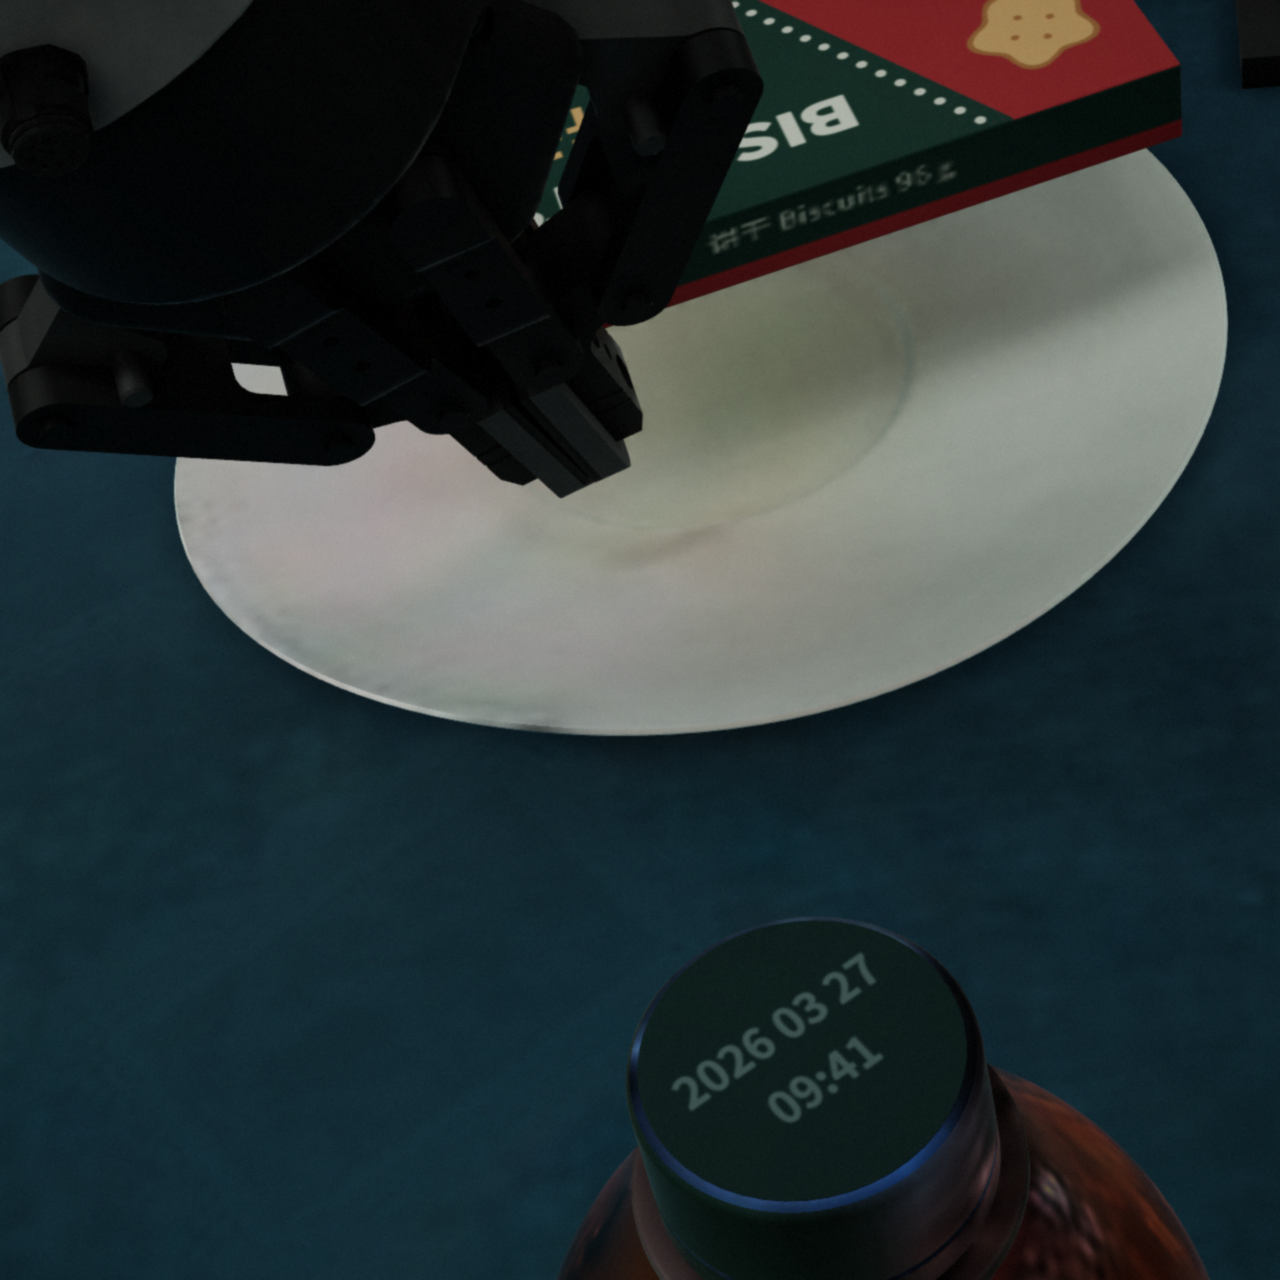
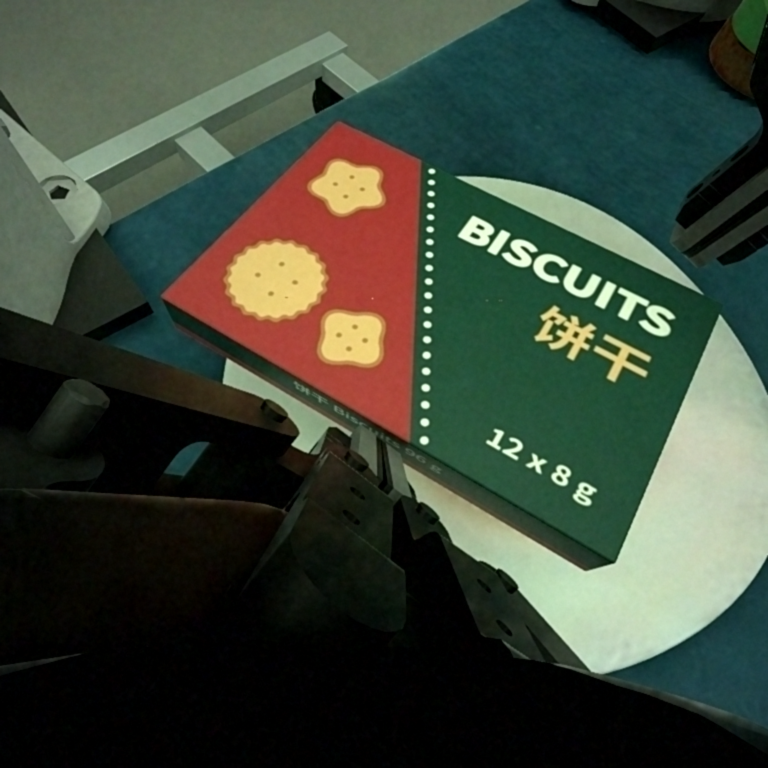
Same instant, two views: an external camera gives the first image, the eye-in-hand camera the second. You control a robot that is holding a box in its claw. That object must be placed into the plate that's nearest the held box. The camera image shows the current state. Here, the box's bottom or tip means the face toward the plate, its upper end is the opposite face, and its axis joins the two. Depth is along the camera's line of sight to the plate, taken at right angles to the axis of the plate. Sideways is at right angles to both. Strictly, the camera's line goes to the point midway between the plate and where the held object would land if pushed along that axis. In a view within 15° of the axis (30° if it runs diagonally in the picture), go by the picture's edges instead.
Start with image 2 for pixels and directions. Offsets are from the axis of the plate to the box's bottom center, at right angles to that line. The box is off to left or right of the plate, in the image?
Left
